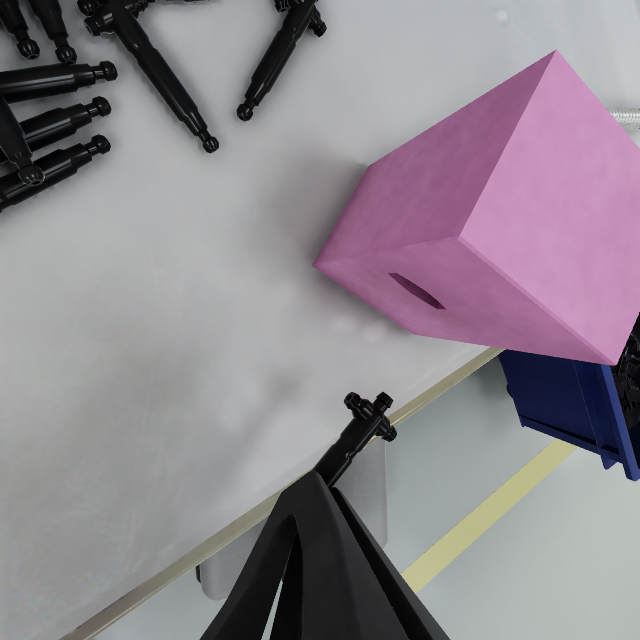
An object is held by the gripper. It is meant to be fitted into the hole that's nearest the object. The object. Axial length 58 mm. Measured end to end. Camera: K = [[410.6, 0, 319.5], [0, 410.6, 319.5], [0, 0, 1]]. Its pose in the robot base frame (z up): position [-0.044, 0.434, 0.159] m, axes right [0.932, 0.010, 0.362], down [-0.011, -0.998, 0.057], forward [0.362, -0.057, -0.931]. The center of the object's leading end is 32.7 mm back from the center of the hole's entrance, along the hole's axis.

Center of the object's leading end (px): [387, 396]
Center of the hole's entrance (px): [417, 291]
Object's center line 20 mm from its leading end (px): [348, 444]
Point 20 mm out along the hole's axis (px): [388, 347]
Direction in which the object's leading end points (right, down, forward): [0.65, -0.75, 0.14]
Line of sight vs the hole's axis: 73°
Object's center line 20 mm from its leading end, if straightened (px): [359, 452]
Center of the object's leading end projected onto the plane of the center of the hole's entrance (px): [432, 308]
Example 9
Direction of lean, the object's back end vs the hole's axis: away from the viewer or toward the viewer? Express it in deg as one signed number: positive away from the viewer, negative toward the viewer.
-3
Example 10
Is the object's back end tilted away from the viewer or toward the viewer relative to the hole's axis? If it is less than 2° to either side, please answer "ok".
Toward
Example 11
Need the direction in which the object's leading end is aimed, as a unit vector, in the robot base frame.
[0.66, 0.75, 0.06]
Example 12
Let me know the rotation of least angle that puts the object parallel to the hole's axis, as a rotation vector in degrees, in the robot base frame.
[-3, 2, 11]
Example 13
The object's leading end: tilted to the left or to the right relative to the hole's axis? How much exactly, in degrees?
11° right
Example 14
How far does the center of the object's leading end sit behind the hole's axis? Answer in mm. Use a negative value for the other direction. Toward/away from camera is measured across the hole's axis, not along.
9.9
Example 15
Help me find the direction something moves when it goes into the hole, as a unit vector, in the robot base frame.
[0.51, 0.86, 0.00]
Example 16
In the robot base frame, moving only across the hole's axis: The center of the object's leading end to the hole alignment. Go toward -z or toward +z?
+z
